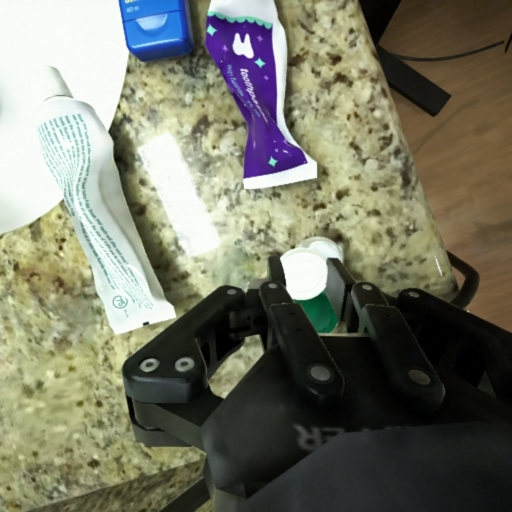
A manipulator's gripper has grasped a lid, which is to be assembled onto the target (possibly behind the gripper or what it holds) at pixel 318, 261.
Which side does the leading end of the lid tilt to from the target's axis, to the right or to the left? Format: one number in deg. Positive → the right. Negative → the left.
-6
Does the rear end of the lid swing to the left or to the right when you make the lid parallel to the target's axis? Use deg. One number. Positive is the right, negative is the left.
-6
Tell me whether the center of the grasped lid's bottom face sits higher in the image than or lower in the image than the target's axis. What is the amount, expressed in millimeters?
Lower, 4.7 mm
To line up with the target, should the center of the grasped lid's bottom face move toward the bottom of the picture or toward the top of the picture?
Up
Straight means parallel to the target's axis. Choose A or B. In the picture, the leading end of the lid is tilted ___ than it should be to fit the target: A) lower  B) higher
B
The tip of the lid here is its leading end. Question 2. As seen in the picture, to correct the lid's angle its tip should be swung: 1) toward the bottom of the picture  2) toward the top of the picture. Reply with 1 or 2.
1
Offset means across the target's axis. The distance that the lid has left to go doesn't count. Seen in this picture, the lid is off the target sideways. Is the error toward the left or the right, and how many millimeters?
Toward the left, 12.0 mm
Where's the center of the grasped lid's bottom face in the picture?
(301, 271)
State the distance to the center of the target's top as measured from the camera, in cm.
18.5 cm
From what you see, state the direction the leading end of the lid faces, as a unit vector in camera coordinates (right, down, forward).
[0.00, -0.36, 0.93]
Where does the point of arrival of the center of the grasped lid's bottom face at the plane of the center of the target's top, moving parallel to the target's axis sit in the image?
(300, 268)
